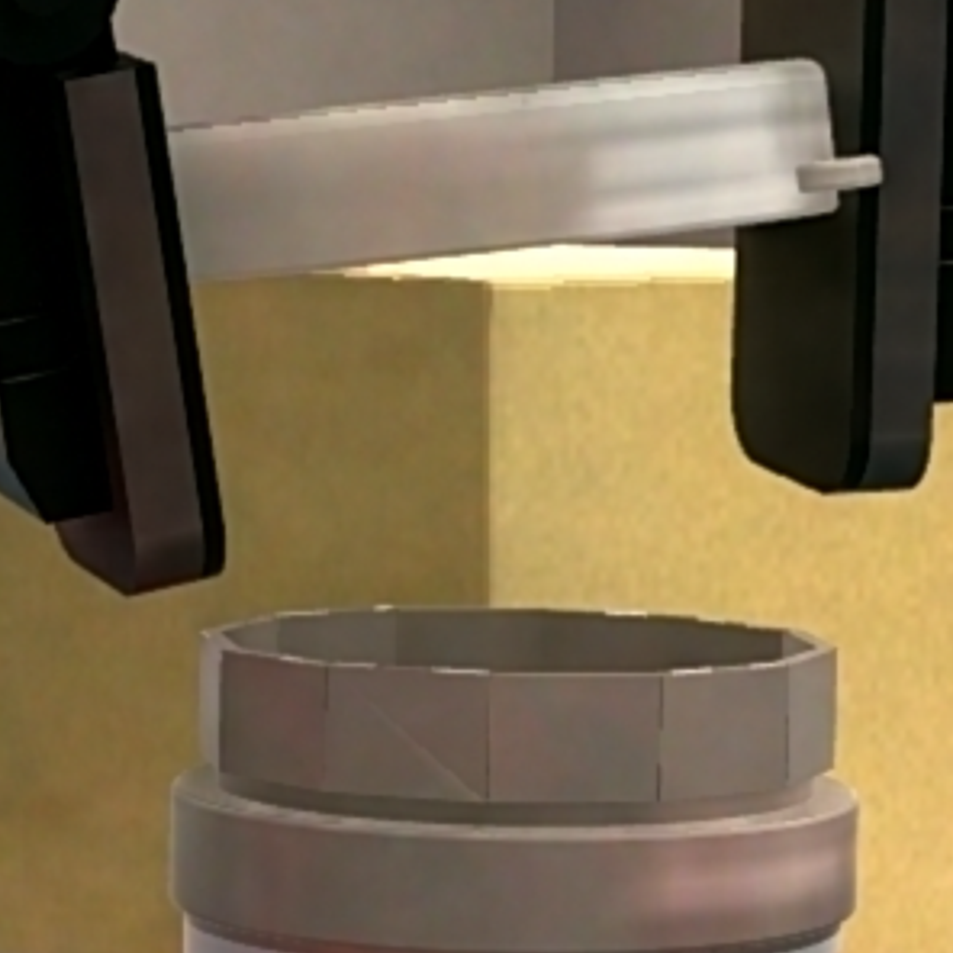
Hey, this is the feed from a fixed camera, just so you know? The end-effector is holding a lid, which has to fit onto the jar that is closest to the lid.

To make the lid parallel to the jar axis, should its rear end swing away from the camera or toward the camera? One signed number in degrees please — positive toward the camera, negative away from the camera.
0.9
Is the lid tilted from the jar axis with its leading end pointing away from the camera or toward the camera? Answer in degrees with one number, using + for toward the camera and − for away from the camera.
0.9
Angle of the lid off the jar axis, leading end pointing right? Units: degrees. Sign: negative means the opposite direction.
7.3
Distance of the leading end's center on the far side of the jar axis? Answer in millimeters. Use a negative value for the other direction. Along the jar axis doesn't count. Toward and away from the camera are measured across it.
-1.1
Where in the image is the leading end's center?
[478, 247]
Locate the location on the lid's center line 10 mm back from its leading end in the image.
[463, 109]
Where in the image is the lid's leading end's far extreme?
[480, 240]
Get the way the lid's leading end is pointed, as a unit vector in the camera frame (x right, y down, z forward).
[0.11, 0.99, 0.03]
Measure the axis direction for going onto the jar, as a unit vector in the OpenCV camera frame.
[-0.02, 1.00, 0.04]
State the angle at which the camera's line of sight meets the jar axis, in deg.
83.9
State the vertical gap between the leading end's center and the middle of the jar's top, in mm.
28.4
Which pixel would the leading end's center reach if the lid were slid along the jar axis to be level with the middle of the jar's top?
[471, 639]
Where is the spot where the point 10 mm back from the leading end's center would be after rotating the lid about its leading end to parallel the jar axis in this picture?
[481, 109]
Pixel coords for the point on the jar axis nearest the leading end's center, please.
[523, 247]
